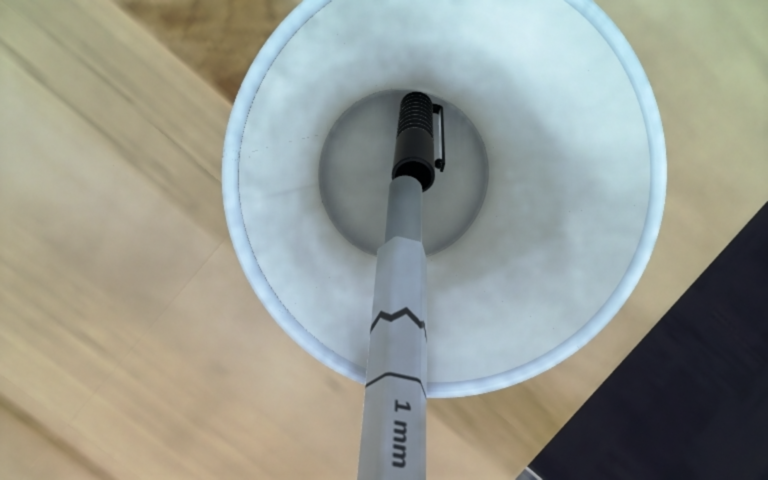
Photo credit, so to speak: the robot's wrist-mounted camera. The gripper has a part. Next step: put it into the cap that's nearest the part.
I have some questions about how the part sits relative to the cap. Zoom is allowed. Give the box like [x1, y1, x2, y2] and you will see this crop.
[310, 90, 480, 260]
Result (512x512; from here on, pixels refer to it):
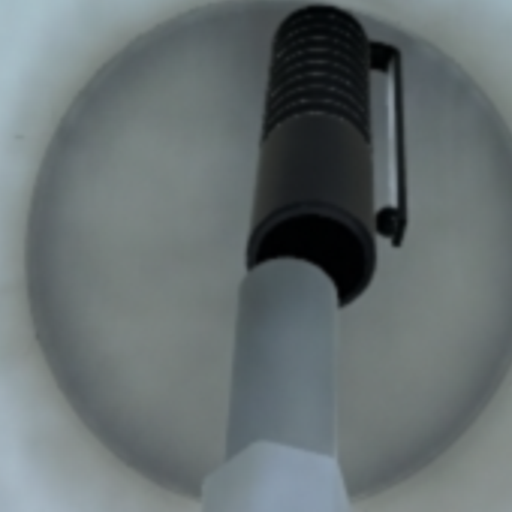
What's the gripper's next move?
Shift the part 2.0 mm to the right and 3.3 mm further from the camera. Then push it straight in.
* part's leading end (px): [287, 300]
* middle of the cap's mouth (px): [310, 261]
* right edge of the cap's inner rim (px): [366, 264]
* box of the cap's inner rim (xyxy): [256, 214, 365, 307]
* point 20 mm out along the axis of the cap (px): [305, 386]
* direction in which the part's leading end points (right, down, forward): [0.05, -0.63, 0.77]
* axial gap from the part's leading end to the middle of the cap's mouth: 11.8 mm
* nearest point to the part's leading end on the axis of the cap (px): [307, 332]
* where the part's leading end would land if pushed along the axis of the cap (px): [291, 231]
